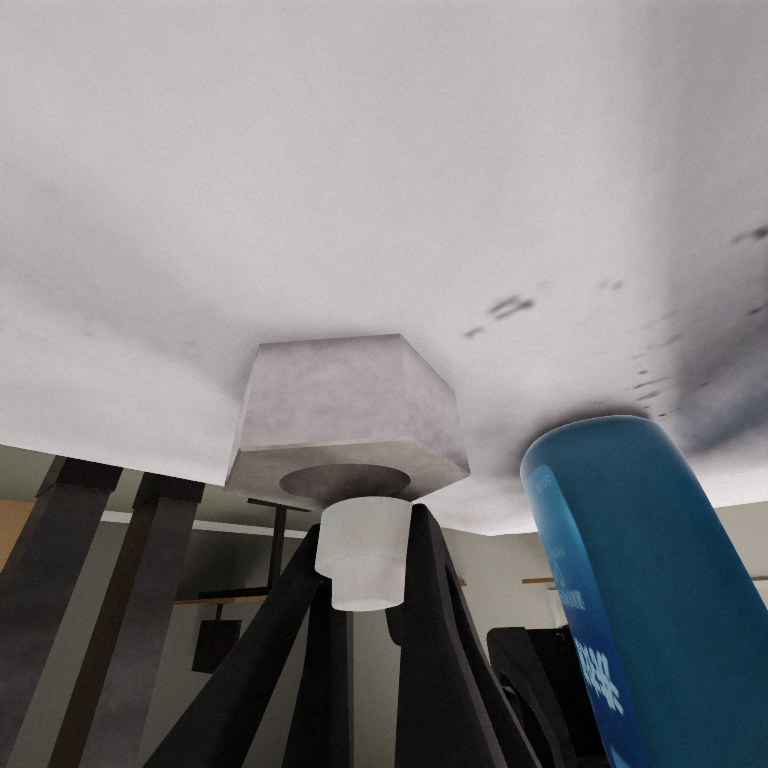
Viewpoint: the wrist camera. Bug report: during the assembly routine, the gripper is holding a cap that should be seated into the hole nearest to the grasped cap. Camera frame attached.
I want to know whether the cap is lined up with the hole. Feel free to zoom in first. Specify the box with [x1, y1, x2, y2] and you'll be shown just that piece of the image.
[220, 440, 510, 730]
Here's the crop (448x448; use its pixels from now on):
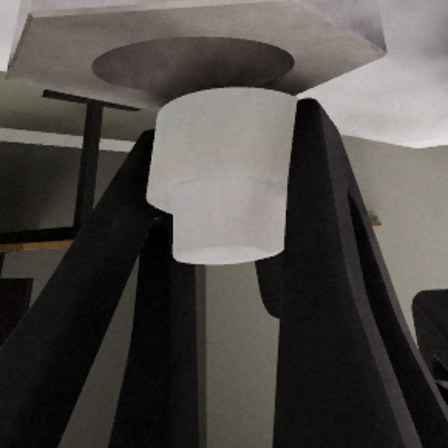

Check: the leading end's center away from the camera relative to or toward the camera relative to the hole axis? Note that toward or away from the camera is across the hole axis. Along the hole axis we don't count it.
Away

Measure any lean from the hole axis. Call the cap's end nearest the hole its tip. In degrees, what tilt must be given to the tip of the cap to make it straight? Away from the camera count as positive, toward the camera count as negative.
-10°

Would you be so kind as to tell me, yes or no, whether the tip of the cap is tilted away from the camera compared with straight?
Yes

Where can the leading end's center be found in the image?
(237, 121)

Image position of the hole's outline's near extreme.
(190, 36)

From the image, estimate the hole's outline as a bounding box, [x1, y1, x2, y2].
[91, 36, 294, 92]

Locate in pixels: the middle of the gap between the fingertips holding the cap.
(238, 127)

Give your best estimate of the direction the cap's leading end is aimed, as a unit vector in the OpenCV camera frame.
[-0.02, -0.73, 0.68]

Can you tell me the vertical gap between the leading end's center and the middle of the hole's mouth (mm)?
4.7 mm

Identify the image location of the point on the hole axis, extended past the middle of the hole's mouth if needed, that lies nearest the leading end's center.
(195, 98)

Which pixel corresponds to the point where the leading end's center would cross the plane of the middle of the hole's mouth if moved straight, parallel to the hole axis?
(236, 96)

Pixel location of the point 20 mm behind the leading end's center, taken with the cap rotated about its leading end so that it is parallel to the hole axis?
(241, 240)
